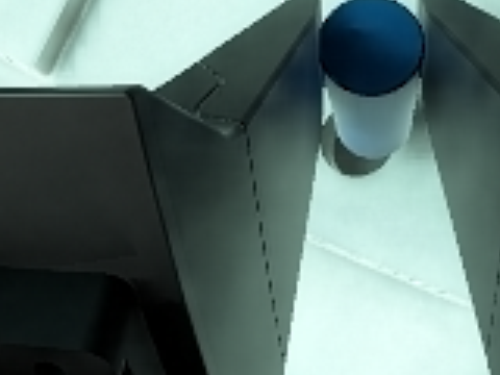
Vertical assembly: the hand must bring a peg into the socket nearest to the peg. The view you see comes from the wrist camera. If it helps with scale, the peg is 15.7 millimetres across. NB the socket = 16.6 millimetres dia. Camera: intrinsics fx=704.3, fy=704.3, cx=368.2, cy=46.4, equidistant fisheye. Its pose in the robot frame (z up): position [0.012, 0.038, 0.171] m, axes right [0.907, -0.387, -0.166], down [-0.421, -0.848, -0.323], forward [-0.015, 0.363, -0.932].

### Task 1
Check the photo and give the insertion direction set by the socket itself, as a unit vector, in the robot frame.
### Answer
[0.00, 0.00, -1.00]

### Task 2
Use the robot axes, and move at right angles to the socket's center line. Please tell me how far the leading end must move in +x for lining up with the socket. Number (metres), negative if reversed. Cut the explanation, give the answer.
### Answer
-0.005

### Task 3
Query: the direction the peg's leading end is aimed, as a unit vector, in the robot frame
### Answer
[-0.14, 0.05, -0.99]

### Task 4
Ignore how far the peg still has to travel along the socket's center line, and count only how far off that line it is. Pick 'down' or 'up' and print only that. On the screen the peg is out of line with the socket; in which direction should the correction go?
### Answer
down

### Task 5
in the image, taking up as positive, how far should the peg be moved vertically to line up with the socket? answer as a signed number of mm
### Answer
-2 mm

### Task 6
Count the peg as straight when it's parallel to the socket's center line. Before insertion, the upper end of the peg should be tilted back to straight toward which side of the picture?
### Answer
Left

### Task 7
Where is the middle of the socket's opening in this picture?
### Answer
(356, 139)

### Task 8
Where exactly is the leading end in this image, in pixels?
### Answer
(373, 122)

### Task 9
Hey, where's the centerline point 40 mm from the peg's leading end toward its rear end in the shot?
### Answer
(371, 62)

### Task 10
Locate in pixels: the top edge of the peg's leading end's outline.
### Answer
(373, 86)

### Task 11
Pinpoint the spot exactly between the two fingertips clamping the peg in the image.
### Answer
(362, 23)

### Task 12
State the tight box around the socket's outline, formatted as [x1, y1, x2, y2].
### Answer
[319, 102, 394, 176]

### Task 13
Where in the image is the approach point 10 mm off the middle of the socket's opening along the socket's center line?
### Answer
(348, 129)

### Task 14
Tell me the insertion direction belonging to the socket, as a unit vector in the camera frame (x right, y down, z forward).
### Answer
[0.17, 0.32, 0.93]

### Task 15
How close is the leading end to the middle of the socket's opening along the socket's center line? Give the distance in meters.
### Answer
Hard to tell from this far: probably 0.005 to 0.022 m. A closer look would help.

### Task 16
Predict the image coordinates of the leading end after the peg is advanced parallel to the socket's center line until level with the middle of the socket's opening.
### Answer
(379, 130)
